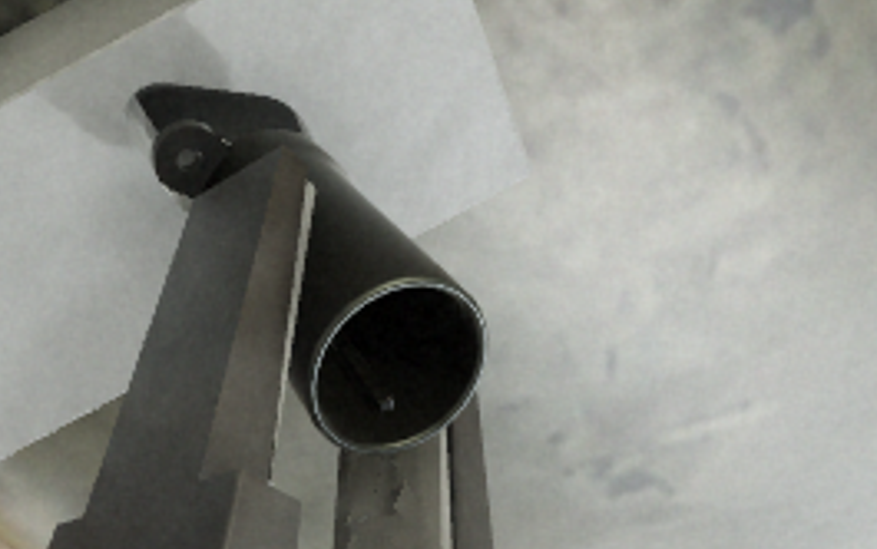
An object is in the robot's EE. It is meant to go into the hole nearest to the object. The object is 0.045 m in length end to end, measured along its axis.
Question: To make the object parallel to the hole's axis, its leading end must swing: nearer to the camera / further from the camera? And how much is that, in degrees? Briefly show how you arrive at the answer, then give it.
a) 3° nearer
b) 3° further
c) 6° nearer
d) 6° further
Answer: Leading end at (266, 202)
30 mm back along its center line: (344, 299)
If it were straight, that would be at (323, 333)
The difference has a component of 20.5 px nearer to the camera
At about 6.12 px/mm, that's 20.5 / 6.12 = 3.3 mm
Its rear end leans asin(3.3 / 30) = 6° that way, so its leading end points further from the camera
Answer: c
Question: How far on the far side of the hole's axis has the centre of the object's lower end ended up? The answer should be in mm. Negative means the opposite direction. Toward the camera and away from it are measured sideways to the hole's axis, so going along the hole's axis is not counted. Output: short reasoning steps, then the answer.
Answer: Leading end at (266, 202), hole at (238, 161)
Gap along the axis ≈ 16.4 mm
Pushed straight in, it lands at (244, 151)
Its miss has a component of 6.3 px nearer to the camera
Scale that way ≈ 4.95 px/mm
Offset = 6.3 / 4.95 = 1.3 mm
Answer: -1.3
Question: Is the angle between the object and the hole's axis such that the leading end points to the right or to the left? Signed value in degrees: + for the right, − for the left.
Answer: -8
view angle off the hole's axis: 32°
